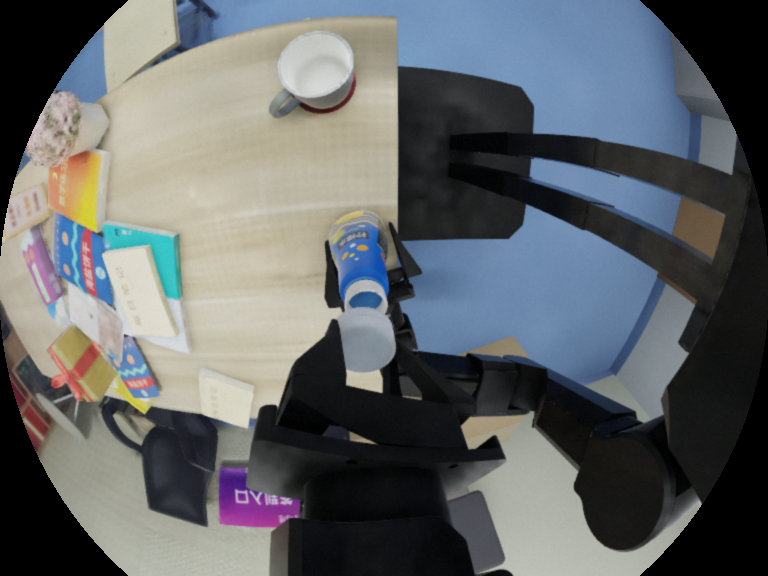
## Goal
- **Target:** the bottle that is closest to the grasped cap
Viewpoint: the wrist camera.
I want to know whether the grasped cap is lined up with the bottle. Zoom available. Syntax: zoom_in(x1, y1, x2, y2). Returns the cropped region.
zoom_in(300, 260, 430, 390)
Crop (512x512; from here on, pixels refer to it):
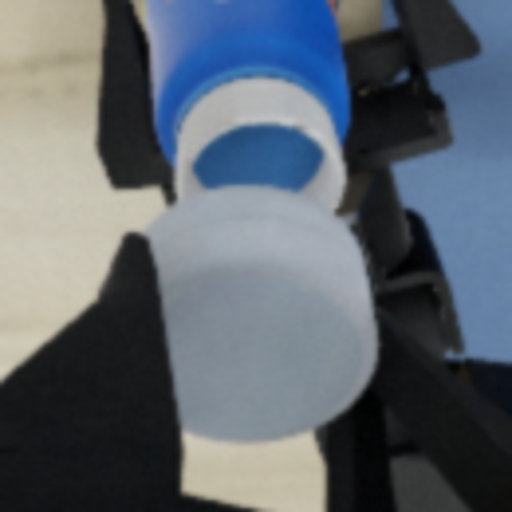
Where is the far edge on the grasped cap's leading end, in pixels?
[256, 367]
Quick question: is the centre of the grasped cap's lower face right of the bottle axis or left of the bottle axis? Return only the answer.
Left
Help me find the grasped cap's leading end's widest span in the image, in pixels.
239
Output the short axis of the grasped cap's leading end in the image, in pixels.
184
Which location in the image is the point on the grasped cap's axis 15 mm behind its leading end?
[249, 341]
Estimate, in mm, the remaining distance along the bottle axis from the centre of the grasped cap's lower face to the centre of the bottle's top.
39.4 mm
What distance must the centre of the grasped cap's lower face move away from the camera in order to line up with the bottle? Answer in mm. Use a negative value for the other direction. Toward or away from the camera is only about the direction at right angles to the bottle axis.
7.1
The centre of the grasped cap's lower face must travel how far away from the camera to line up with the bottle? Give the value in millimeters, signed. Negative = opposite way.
7.1
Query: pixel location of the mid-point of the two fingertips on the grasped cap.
[243, 299]
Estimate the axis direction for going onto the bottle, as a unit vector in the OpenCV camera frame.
[-0.13, -0.49, 0.86]
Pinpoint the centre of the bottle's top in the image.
[261, 186]
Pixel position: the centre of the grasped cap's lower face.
[245, 281]
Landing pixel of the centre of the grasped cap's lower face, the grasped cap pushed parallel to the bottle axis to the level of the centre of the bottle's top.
[234, 159]
